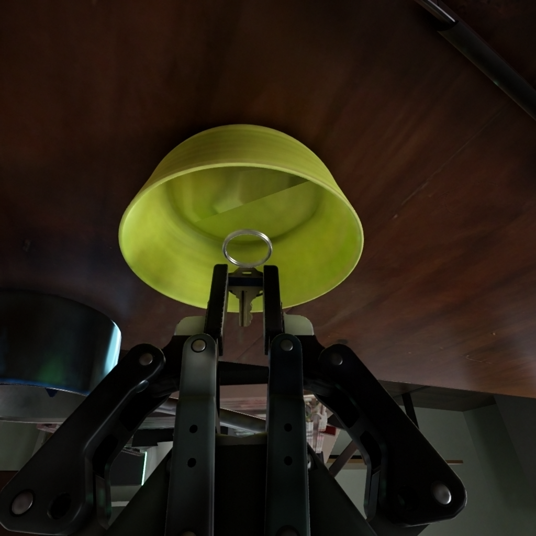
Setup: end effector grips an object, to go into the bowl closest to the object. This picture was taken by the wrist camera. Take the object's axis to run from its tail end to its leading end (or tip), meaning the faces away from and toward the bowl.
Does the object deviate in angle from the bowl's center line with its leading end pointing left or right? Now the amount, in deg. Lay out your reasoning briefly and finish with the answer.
Leading end at [247, 265]
10 mm back along its center line: [247, 281]
If it were straight, that would be at [247, 283]
The difference has a component of 0.2 px left
At about 2.16 px/mm, that's 0.2 / 2.16 = 0.1 mm
Its tail end leans asin(0.1 / 10) = 1° that way, so its leading end points right
Final answer: right, 1°
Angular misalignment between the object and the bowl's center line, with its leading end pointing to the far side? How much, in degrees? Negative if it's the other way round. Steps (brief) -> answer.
If it were straight, the object would be seen about 55° from end-on
It's seen about 46° from end-on
Its tail end leans 55 - 46 = 9° to the near side, so its leading end points to the far side
Final answer: 9
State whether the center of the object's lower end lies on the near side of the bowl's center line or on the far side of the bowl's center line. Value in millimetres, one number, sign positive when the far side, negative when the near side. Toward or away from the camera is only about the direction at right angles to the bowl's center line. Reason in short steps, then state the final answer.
Leading end at [247, 265], bowl at [243, 259]
Gap along the axis ≈ 8.4 mm
Pushed straight in, it lands at [247, 251]
Its miss has a component of 7.7 px to the near side
Scale that way ≈ 1.19 px/mm
Offset = 7.7 / 1.19 = 6.5 mm
Final answer: -6.5
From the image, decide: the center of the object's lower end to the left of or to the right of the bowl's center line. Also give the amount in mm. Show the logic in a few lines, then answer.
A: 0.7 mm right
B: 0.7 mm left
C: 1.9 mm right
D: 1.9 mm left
Leading end at [247, 265], bowl at [243, 259]
Gap along the axis ≈ 8.4 mm
Pushed straight in, it lands at [247, 251]
Its miss has a component of 3.7 px right
Scale that way ≈ 1.99 px/mm
Offset = 3.7 / 1.99 = 1.9 mm
Final answer: C
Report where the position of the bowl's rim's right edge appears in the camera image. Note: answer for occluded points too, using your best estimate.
[355, 261]
